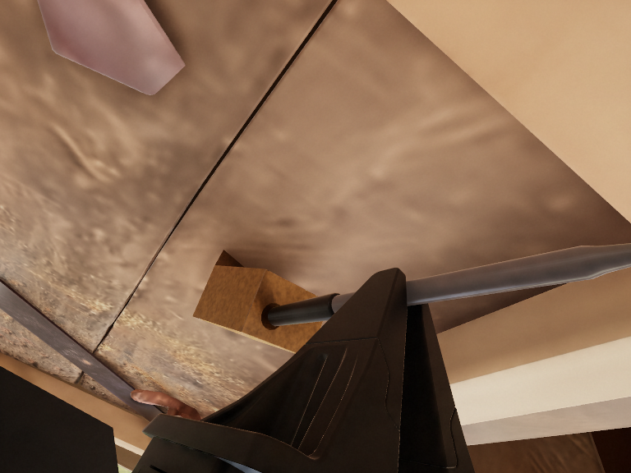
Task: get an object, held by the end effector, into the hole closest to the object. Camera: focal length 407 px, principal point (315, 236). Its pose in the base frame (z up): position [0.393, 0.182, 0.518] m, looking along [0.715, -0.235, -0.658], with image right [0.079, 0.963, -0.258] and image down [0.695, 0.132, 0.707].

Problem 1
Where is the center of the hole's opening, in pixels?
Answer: (272, 316)
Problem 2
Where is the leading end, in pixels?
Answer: (273, 316)
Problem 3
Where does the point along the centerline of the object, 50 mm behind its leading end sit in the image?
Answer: (351, 303)
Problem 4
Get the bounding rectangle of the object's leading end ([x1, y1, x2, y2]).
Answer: [266, 307, 281, 326]
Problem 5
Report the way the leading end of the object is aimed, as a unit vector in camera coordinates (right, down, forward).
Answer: [-0.63, 0.24, 0.74]
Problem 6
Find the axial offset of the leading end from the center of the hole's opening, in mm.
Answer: 1.6 mm
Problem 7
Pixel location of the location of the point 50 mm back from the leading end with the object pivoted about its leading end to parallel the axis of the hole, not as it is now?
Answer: (352, 335)
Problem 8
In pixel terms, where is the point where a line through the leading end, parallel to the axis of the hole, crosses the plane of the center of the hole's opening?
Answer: (271, 316)
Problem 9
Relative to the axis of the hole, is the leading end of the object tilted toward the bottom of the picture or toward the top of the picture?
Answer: Down
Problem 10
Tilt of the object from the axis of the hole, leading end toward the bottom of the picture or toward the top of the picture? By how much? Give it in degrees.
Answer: Down, 12.4 deg
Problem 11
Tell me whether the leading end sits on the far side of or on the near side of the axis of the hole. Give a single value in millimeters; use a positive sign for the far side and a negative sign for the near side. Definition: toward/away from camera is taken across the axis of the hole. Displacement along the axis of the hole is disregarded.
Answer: -0.4
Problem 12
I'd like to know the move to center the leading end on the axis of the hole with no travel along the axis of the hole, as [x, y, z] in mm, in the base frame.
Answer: [0.2, 0.3, -0.3]
